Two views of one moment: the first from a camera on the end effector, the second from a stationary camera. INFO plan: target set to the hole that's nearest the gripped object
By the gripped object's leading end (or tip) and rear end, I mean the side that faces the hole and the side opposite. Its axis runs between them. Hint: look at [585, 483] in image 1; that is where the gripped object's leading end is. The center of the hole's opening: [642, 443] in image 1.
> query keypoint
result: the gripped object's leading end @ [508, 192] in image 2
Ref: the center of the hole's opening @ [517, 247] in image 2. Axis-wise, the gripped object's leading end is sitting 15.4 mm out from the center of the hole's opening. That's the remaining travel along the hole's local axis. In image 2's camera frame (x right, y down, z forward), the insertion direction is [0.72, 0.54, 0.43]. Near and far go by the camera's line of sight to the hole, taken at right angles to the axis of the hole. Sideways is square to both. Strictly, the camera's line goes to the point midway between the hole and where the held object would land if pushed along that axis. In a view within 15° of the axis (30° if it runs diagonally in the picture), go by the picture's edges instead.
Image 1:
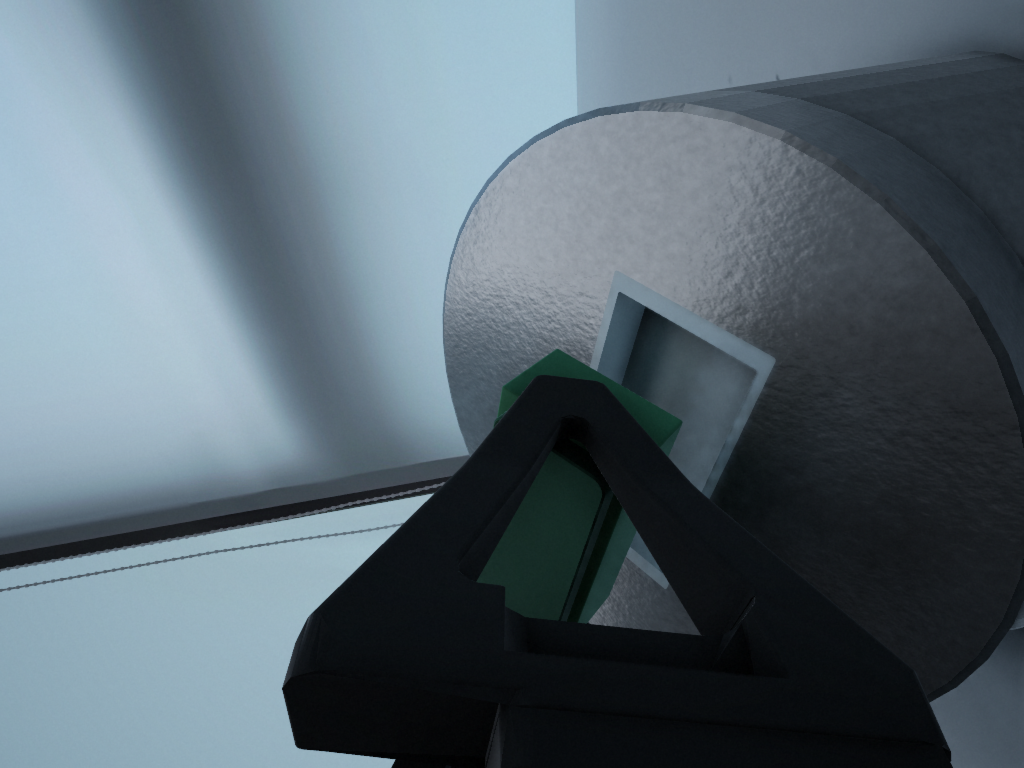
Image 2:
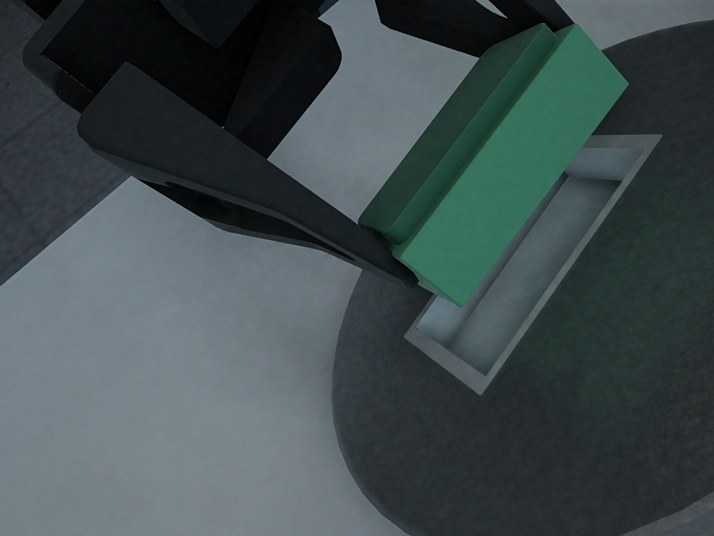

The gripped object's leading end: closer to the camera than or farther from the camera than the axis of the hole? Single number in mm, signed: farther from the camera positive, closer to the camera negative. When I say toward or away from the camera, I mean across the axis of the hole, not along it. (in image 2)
-1

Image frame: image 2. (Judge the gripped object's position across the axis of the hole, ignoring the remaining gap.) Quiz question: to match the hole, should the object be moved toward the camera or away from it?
Away from it

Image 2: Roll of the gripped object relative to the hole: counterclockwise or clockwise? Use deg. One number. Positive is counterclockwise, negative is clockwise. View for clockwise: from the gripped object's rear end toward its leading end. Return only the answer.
-1

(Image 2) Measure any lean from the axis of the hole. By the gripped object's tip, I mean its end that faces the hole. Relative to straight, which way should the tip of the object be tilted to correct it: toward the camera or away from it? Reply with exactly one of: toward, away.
away

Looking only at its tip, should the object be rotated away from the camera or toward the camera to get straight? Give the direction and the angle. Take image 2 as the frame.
Away from the camera, 7°

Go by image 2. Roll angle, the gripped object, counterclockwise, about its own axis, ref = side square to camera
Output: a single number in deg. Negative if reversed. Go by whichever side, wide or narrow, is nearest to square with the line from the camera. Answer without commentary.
+19
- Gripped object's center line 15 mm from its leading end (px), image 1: [548, 518]
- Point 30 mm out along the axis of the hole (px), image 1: [561, 500]
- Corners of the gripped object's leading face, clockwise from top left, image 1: [556, 347], [683, 420], [608, 596], [514, 527]
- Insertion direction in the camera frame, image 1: [0.71, -0.36, 0.61]
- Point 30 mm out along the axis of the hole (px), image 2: [446, 180]
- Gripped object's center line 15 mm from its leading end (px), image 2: [467, 154]
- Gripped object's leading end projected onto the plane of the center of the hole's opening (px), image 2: [542, 227]
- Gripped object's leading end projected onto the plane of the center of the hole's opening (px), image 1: [623, 455]
